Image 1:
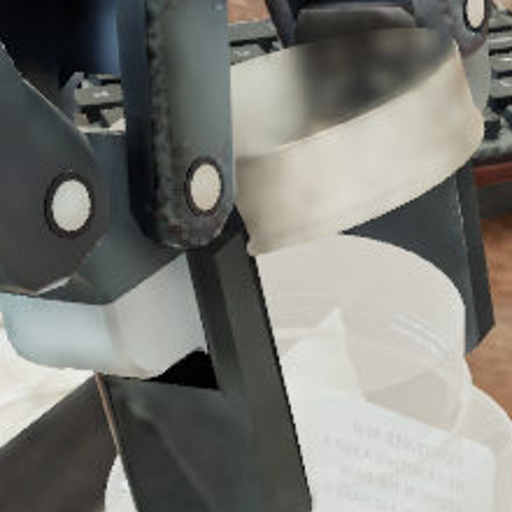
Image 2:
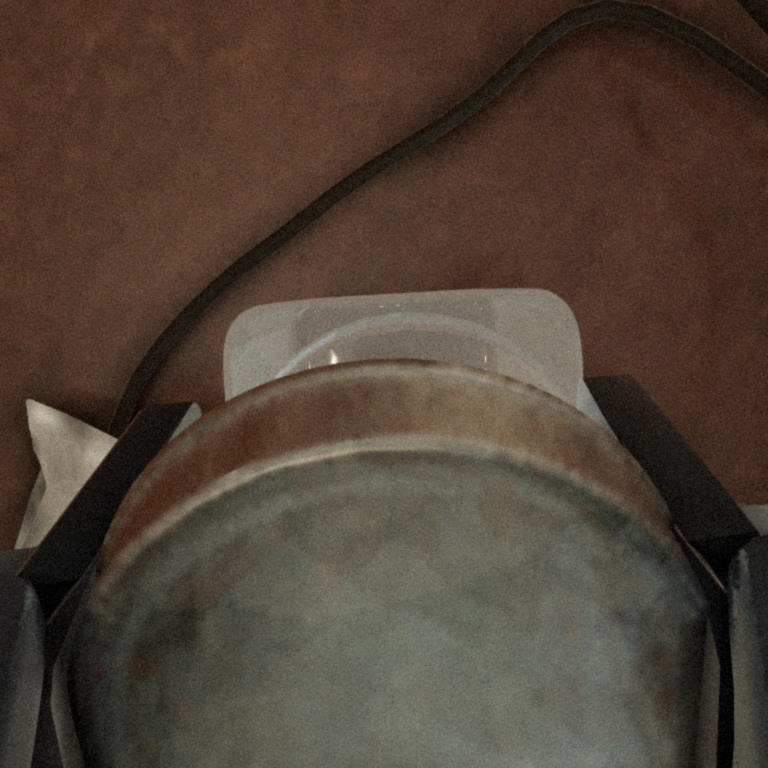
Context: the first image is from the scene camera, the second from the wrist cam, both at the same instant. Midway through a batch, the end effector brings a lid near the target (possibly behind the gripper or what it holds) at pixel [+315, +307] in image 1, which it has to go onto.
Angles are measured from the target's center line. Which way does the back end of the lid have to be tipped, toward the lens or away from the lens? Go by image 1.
Toward the lens
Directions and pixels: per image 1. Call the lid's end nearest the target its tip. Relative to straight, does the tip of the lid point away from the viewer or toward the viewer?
toward
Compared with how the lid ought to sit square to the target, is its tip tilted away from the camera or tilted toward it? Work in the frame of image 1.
Toward it
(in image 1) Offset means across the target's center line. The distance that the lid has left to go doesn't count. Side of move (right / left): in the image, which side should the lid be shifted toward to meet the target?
Right
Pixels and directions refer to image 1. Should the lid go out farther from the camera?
No
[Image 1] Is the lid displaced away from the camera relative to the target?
Yes
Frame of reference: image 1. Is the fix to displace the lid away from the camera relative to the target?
No
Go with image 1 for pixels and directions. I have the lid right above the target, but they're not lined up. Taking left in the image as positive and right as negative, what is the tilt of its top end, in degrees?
17°
